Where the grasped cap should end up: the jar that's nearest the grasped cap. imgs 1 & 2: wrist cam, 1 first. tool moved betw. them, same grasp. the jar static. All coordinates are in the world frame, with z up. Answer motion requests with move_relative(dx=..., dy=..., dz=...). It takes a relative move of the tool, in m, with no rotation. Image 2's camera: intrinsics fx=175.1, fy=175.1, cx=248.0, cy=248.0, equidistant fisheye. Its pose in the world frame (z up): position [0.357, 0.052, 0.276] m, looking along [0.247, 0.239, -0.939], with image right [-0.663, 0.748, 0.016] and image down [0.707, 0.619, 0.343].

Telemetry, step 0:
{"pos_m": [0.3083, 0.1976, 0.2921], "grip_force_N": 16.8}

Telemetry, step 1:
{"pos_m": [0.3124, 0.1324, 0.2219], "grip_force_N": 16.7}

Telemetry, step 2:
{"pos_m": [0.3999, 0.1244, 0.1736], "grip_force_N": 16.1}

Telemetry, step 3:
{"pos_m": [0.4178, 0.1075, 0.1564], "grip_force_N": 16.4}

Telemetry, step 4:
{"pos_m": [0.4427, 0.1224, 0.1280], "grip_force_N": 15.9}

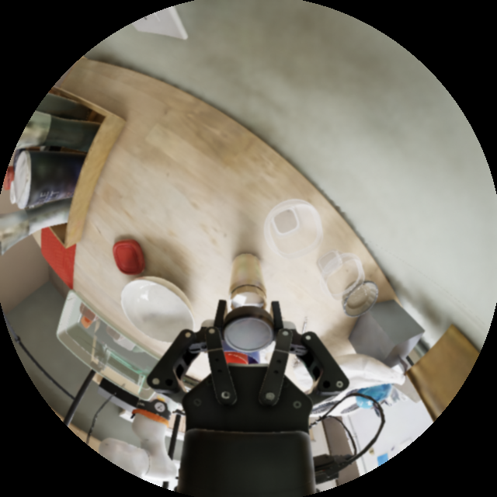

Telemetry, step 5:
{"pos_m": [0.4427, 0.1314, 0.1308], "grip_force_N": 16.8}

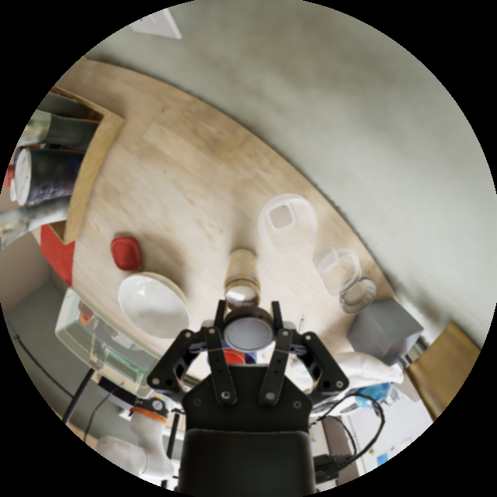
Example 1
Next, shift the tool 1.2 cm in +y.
move_relative(dx=0.0000, dy=0.0120, dz=0.0000)
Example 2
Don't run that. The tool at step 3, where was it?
[0.4178, 0.1075, 0.1564]
